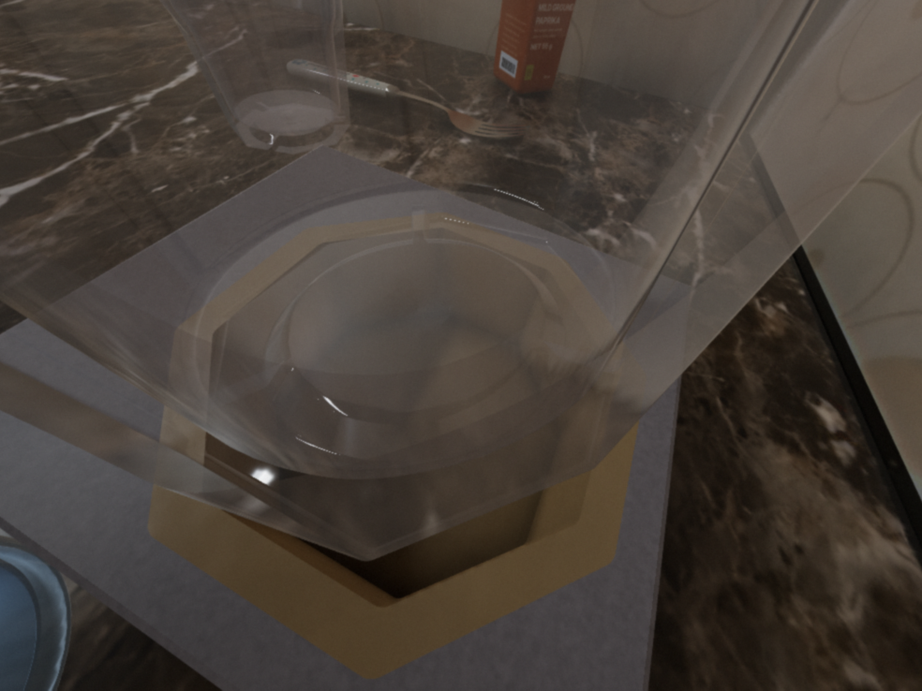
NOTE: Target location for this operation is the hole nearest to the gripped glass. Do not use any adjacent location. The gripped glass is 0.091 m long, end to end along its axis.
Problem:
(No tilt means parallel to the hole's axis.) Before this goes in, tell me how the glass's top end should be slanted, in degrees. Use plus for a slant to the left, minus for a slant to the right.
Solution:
-7°
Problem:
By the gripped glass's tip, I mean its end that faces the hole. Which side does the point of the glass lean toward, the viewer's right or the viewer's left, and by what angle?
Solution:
The viewer's right, 7°
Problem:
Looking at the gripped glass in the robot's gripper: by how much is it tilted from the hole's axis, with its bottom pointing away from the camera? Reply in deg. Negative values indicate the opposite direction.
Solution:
-8
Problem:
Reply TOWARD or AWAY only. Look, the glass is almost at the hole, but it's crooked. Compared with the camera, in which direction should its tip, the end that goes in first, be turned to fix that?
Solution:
AWAY
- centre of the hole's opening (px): (422, 353)
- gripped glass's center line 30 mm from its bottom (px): (380, 115)
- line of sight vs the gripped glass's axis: 46°
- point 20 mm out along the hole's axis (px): (421, 276)
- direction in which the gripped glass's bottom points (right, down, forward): [0.01, 0.69, 0.72]
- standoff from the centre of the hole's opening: 9 mm
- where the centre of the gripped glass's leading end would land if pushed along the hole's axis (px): (419, 351)
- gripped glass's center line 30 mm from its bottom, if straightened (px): (415, 133)
